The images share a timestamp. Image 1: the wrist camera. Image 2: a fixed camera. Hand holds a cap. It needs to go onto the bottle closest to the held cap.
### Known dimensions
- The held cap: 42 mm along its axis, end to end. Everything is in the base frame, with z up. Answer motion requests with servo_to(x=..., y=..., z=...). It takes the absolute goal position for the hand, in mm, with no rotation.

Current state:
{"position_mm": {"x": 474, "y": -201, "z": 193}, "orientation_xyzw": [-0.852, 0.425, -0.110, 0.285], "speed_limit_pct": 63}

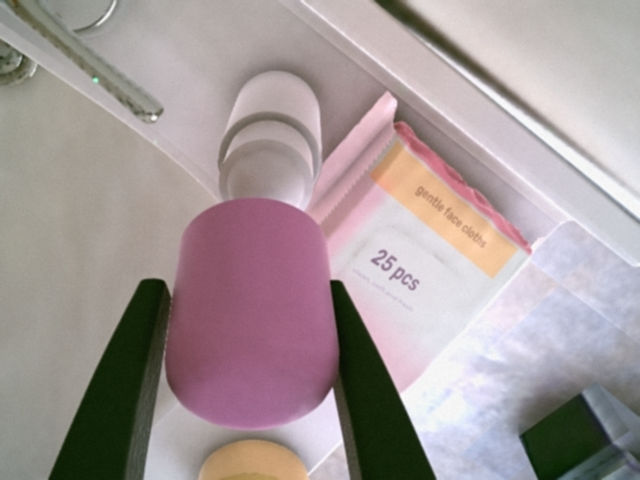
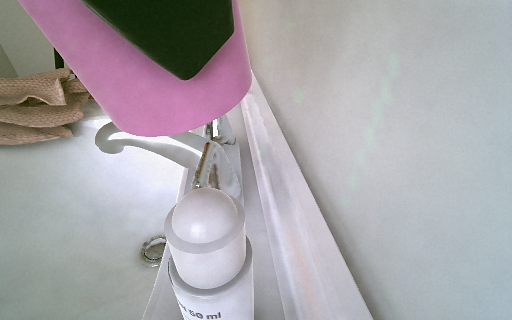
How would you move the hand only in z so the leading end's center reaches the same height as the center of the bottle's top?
servo_to(x=474, y=-201, z=155)
